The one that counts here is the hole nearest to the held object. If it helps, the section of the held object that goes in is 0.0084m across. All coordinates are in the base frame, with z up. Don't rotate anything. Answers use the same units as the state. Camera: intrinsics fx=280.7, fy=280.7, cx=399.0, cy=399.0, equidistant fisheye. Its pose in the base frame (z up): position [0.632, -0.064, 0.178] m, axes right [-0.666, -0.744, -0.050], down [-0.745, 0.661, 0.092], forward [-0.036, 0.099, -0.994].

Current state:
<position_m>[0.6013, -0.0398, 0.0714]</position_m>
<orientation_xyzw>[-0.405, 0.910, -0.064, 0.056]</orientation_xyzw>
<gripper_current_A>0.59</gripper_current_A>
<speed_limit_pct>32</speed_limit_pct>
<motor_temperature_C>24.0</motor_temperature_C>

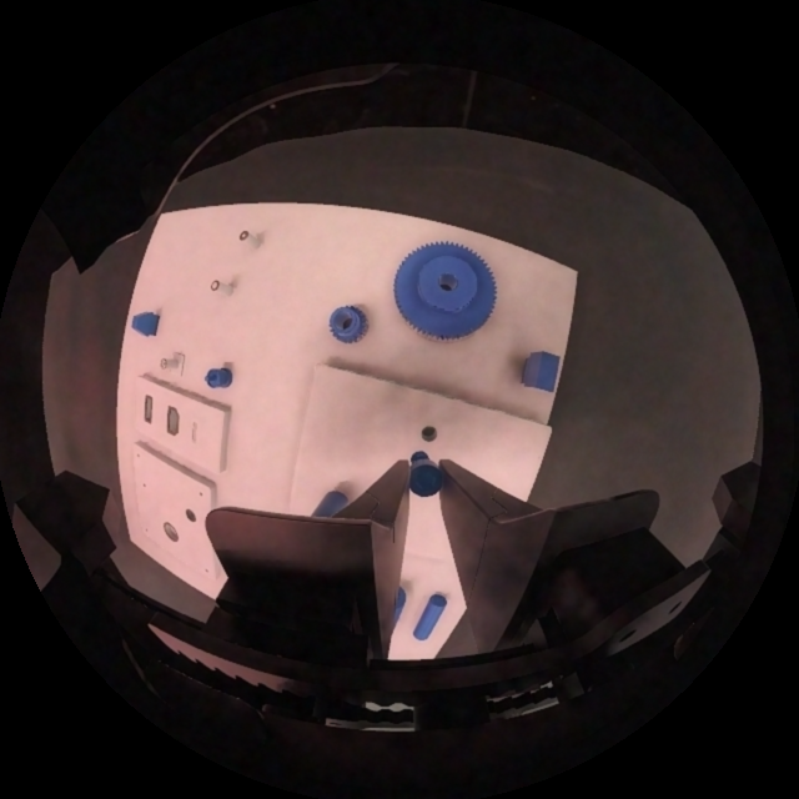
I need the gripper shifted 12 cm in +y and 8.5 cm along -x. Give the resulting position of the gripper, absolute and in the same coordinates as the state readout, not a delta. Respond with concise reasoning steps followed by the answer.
Now at [0.6013, -0.0398, 0.0714]
Move by [-0.0850, 0.1200, 0.0000]
x: 0.6013 - 0.0850 = 0.5163
y: -0.0398 + 0.1200 = 0.0802
z: 0.0714 + 0.0000 = 0.0714
Final answer: [0.5163, 0.0802, 0.0714]
